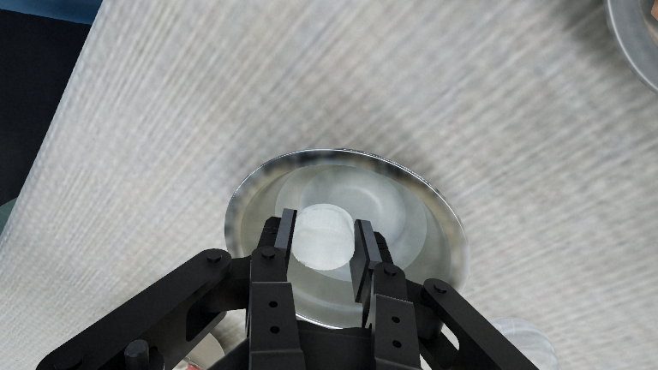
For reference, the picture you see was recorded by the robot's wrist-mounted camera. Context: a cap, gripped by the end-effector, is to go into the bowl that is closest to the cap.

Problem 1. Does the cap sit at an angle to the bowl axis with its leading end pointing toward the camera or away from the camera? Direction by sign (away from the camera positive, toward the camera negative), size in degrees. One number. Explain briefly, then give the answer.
Leading end at (324, 226)
10 mm back along its center line: (323, 241)
If it were straight, that would be at (319, 239)
The difference has a component of 1.0 px away from the camera
At about 1.56 px/mm, that's 1.0 / 1.56 = 0.6 mm
Its tail end leans asin(0.6 / 10) = 3° that way, so its leading end points toward the camera
Final answer: -3
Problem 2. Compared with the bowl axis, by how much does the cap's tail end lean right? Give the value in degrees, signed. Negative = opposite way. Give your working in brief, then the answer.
Leading end at (324, 226)
10 mm back along its center line: (323, 241)
If it were straight, that would be at (319, 239)
The difference has a component of 3.7 px right
At about 2.06 px/mm, that's 3.7 / 2.06 = 1.8 mm
Its tail end leans asin(1.8 / 10) = 10° that way, so its leading end points left
Final answer: 10
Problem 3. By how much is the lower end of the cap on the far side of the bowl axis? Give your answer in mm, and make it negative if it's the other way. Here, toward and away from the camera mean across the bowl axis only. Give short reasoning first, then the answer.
Leading end at (324, 226), bowl at (338, 261)
Gap along the axis ≈ 3.4 mm
Pushed straight in, it lands at (325, 222)
Its miss has a component of 33.0 px toward the camera
Scale that way ≈ 1.41 px/mm
Offset = 33.0 / 1.41 = 23.4 mm
Final answer: -23.4
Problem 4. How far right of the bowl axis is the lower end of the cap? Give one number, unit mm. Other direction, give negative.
-12.6
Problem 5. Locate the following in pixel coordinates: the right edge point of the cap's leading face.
(353, 231)
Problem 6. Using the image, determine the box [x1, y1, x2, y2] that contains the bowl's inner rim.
[235, 162, 455, 333]
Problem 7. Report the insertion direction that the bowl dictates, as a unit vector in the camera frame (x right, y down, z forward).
[0.20, -0.50, 0.84]
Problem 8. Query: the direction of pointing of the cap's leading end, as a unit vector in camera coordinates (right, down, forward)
[0.03, -0.60, 0.80]
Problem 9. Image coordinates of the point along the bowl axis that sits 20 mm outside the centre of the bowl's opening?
(332, 288)
